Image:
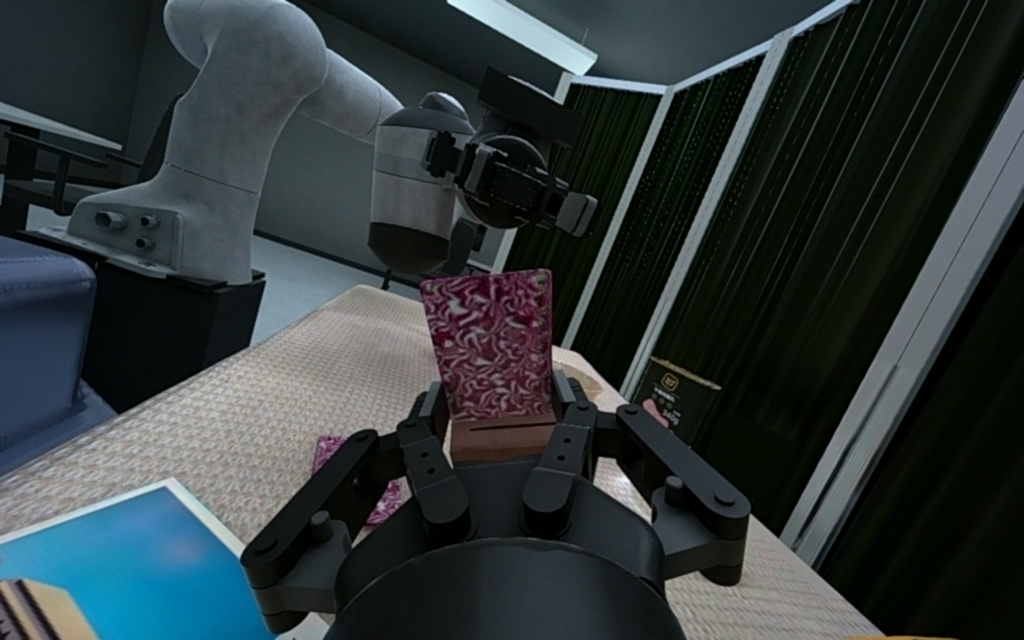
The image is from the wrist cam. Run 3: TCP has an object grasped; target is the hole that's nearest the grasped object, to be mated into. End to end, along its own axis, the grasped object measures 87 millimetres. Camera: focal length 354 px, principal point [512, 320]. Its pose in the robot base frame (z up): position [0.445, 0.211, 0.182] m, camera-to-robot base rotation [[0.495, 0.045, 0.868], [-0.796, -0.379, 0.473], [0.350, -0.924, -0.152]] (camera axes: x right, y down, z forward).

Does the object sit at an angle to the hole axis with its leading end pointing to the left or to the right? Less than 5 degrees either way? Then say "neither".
neither
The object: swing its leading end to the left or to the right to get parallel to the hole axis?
left
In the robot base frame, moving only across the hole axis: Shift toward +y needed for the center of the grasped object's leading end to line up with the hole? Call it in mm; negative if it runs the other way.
-6
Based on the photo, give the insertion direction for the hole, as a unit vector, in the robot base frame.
[0.60, 0.00, -0.80]
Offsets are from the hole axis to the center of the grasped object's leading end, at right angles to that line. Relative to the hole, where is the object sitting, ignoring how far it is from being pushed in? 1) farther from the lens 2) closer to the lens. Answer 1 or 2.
2
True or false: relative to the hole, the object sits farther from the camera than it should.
False
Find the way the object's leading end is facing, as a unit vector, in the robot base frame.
[0.53, -0.12, -0.84]
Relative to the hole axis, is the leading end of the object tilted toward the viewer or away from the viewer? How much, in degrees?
toward, 7.7 degrees
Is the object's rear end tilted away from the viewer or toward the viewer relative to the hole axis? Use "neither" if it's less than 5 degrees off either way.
away
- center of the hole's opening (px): [519, 426]
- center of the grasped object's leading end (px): [502, 417]
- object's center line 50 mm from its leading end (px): [493, 345]
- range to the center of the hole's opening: 21.5 cm
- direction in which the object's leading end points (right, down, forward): [0.07, 0.84, 0.53]
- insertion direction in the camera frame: [0.02, 0.77, 0.64]
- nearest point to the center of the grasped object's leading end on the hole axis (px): [519, 414]
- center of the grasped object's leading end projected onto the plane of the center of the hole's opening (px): [502, 429]
